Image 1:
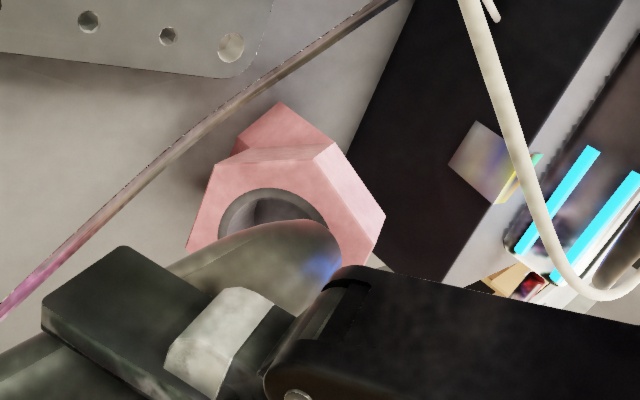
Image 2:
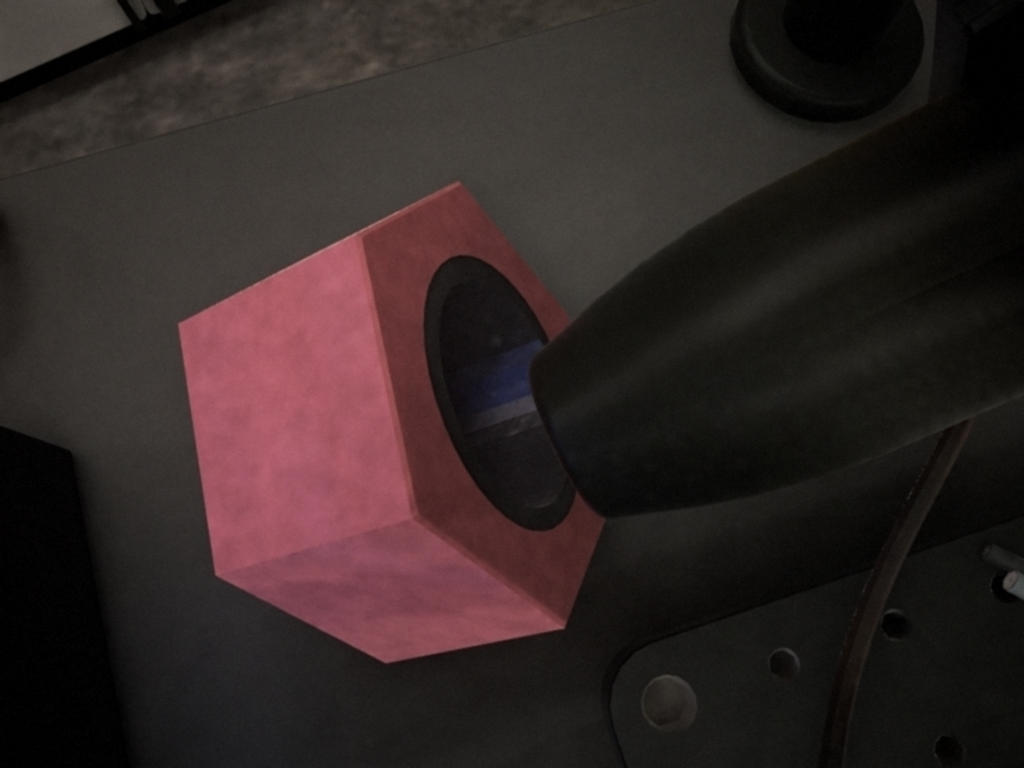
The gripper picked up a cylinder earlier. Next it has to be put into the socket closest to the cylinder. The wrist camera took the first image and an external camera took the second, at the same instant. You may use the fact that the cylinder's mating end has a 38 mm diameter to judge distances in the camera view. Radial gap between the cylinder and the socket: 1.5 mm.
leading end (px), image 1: (313, 250)
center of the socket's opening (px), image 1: (274, 247)
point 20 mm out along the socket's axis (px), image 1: (255, 267)
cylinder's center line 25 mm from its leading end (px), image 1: (271, 281)
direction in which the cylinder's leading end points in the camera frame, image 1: [0.51, -0.30, 0.81]
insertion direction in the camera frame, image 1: [0.24, -0.27, 0.93]
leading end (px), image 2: (561, 441)
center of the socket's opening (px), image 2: (510, 389)
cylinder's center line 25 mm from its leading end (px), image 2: (724, 365)
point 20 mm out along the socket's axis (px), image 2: (616, 352)
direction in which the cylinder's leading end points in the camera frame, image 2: [-0.88, 0.43, 0.18]
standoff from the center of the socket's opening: 13.8 mm
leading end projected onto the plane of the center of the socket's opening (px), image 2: (481, 466)
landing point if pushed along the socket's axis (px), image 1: (322, 237)
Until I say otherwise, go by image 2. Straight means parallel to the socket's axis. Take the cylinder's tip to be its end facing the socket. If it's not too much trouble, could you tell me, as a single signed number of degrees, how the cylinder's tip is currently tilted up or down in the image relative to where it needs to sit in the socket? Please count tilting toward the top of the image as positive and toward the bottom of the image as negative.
-7°
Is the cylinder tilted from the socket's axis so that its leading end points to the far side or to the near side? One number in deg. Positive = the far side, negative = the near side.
-15
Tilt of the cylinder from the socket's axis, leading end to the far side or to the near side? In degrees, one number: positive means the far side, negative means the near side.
-15
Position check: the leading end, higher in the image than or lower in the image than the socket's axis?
lower
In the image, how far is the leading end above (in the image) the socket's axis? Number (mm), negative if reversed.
-10.1
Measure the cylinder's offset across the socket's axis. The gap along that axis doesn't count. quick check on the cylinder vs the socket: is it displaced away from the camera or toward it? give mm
toward the camera, 17.9 mm
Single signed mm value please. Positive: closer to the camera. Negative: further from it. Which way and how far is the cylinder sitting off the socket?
17.9
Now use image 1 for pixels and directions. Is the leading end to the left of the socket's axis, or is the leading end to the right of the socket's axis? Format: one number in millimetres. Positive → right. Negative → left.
19.6
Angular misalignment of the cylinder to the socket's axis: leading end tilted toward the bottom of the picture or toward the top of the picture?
up
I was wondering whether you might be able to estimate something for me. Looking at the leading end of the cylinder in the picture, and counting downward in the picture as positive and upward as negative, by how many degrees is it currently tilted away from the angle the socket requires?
-3°
